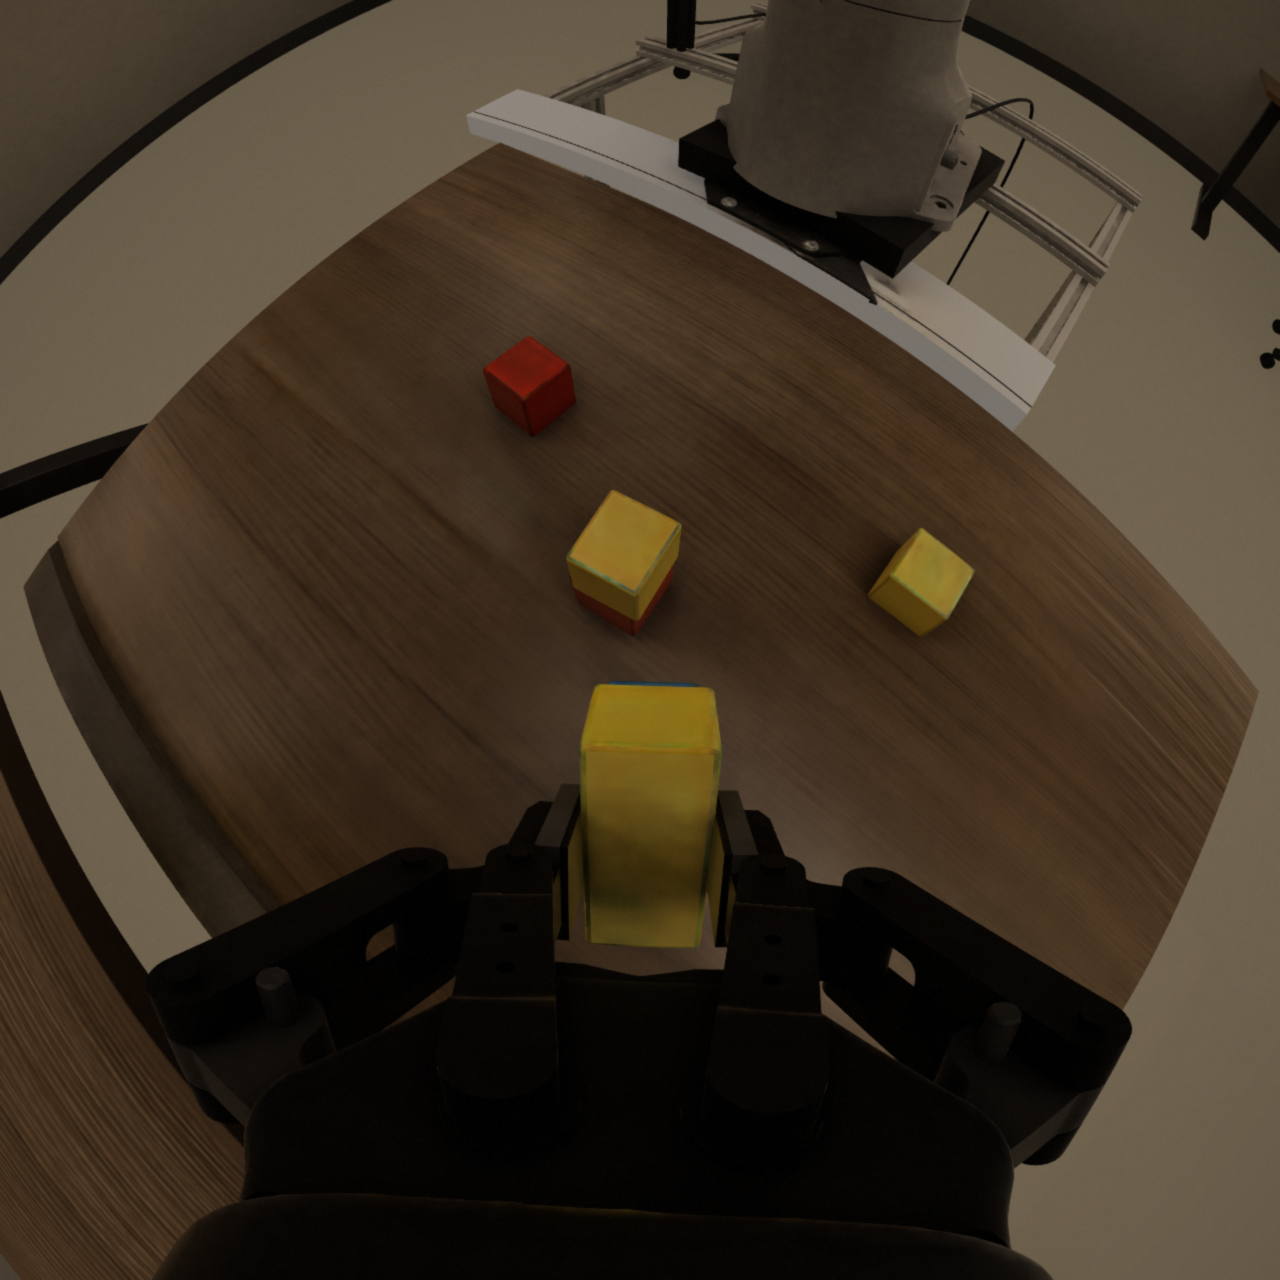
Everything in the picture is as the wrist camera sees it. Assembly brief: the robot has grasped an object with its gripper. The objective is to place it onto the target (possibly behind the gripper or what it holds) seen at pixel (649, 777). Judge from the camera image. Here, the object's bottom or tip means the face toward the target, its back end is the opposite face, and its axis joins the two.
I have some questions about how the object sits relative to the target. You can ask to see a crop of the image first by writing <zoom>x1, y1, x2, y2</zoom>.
<zoom>460, 570, 860, 970</zoom>
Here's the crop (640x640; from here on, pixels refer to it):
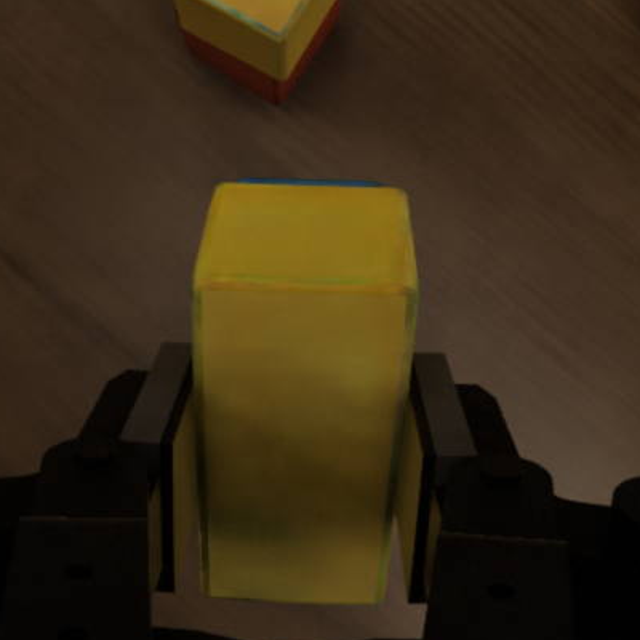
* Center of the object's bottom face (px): (304, 351)
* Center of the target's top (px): (303, 332)
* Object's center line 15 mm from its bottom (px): (301, 406)
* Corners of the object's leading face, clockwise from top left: (213, 179), (407, 186), (379, 490), (217, 484)
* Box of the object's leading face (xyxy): [213, 179, 407, 490]
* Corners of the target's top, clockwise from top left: (232, 176), (384, 180), (378, 489), (220, 484)
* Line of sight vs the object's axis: 35°
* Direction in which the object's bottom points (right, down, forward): [0.04, -0.36, 0.93]
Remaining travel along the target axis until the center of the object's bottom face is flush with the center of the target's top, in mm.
Unclear from nearly end-on: about 11 to 31 mm. A look from the side would settle it.
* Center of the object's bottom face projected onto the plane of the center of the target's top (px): (303, 355)
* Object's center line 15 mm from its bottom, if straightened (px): (304, 348)
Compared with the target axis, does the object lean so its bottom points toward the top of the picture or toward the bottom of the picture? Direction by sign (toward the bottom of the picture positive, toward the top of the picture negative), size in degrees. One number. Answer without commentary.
-36
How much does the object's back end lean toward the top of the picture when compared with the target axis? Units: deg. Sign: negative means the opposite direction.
-36
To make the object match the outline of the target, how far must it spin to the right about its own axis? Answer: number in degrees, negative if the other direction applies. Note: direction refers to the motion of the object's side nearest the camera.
-1
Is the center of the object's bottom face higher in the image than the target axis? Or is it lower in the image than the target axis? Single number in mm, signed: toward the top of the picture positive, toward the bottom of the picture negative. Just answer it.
-4
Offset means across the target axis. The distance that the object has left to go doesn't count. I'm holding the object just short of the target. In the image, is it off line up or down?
down
